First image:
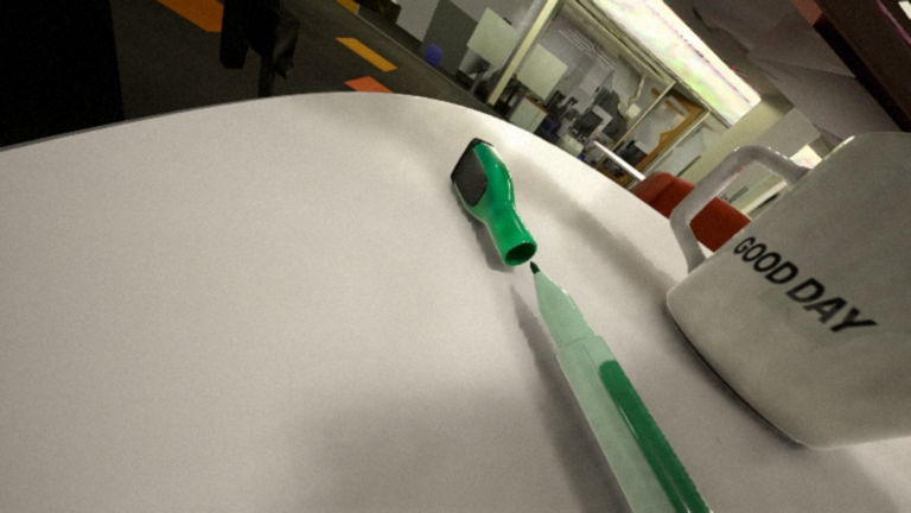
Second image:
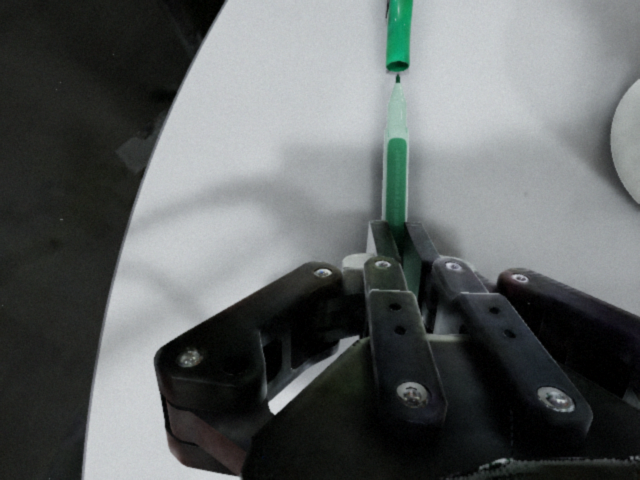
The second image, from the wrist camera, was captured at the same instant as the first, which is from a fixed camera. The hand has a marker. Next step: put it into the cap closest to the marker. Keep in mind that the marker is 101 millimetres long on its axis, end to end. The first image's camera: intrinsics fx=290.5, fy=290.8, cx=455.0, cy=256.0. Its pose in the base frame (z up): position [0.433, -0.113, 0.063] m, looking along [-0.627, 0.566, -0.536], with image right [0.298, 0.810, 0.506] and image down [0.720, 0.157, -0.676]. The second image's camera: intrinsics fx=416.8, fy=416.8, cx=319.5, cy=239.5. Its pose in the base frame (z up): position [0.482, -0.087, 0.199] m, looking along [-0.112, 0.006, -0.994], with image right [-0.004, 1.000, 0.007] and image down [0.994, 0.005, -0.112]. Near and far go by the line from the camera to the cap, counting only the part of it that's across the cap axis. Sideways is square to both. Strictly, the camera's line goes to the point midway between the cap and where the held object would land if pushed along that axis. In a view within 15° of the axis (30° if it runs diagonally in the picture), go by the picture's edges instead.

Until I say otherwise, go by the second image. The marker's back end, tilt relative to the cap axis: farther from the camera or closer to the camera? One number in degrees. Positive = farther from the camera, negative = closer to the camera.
-0.9
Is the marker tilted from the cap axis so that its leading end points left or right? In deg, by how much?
Right, 0.7°
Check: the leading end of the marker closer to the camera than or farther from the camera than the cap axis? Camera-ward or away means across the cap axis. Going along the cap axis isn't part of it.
Closer
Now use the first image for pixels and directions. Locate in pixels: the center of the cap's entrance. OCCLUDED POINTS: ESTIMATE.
(520, 254)
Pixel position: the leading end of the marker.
(530, 260)
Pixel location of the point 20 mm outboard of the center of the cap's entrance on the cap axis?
(554, 317)
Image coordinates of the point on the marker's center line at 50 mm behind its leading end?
(662, 496)
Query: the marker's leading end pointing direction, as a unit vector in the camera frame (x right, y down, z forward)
[-0.25, -0.73, 0.63]
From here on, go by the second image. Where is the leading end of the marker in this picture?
(398, 72)
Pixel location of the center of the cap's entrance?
(397, 66)
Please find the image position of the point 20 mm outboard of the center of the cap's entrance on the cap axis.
(397, 111)
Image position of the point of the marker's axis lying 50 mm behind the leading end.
(395, 188)
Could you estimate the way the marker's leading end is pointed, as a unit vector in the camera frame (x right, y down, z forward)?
[0.04, -1.00, 0.08]
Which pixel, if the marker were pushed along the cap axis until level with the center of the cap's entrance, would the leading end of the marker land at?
(398, 64)
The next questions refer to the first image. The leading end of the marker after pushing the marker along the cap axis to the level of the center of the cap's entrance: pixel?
(524, 249)
